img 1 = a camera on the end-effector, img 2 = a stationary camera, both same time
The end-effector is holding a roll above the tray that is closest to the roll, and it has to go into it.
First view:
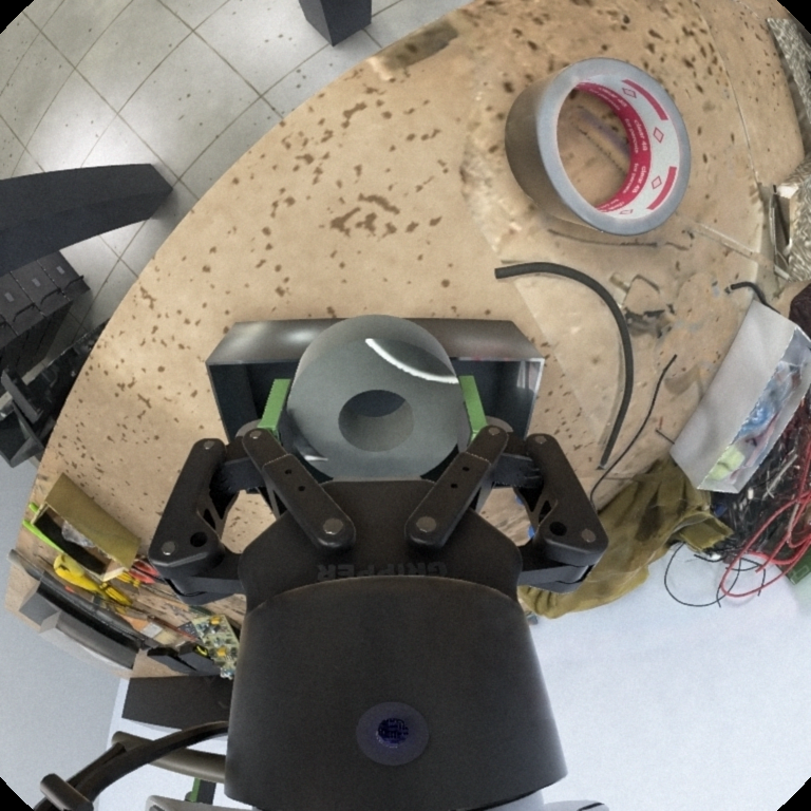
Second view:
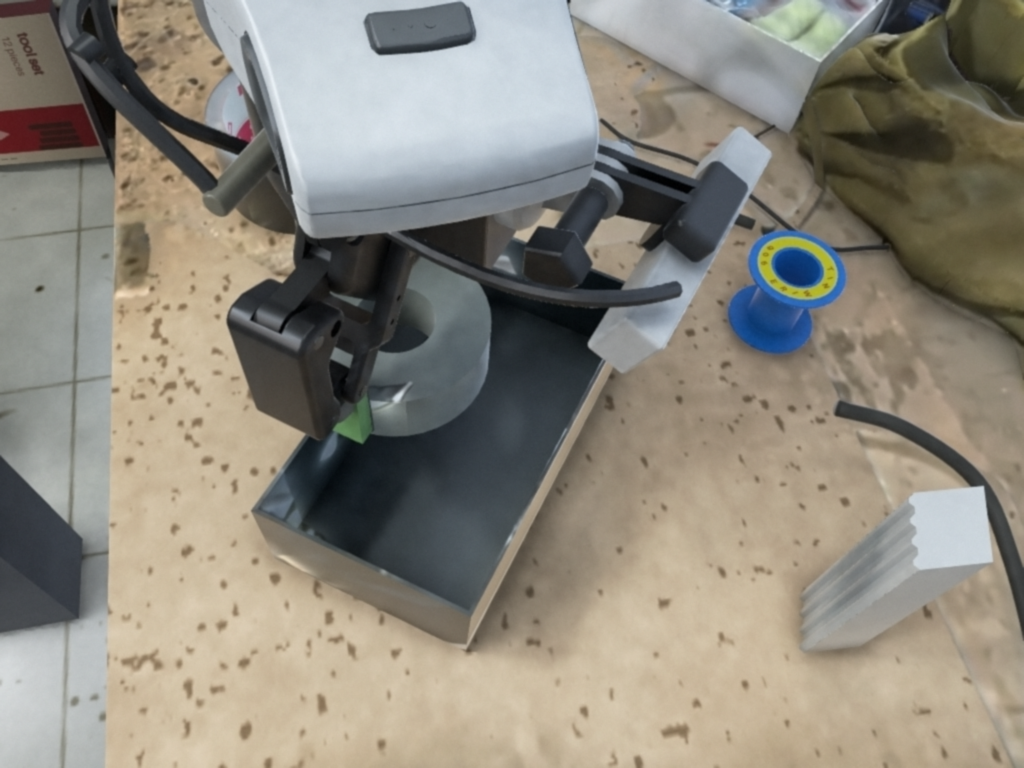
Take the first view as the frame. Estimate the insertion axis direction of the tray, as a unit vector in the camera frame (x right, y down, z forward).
[-0.09, -0.55, 0.83]

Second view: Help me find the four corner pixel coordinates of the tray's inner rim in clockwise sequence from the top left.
[464, 217], [639, 290], [468, 616], [257, 508]

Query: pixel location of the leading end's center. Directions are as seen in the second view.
[398, 356]

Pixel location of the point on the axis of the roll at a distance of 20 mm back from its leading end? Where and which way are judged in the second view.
[395, 330]

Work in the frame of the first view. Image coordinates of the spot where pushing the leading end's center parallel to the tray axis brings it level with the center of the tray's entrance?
[374, 384]

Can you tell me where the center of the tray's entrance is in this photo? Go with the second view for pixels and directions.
[466, 389]

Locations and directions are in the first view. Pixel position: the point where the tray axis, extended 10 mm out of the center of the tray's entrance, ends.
[379, 446]

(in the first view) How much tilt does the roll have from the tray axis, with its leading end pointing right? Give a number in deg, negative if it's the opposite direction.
0

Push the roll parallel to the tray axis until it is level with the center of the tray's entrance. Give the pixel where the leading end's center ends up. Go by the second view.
[398, 362]

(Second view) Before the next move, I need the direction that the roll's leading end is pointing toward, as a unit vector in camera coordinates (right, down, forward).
[-0.06, 0.53, 0.85]

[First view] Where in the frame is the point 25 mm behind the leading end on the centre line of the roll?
[376, 418]

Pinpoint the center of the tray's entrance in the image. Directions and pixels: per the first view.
[378, 435]

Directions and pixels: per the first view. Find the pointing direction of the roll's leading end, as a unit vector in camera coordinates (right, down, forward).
[-0.09, -0.55, 0.83]

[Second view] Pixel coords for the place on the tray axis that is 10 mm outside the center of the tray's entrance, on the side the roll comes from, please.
[466, 377]

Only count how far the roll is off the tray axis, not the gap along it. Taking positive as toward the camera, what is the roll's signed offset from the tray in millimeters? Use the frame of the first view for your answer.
+33.1 mm

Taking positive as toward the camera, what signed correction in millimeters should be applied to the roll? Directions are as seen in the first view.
-33.1 mm

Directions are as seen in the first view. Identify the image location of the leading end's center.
[374, 389]

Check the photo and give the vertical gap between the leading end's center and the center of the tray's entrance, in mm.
5.2 mm

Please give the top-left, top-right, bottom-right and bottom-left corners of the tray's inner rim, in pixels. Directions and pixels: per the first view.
[209, 364], [544, 360], [510, 485], [245, 493]

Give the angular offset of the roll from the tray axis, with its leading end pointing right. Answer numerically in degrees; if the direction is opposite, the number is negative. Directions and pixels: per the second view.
0
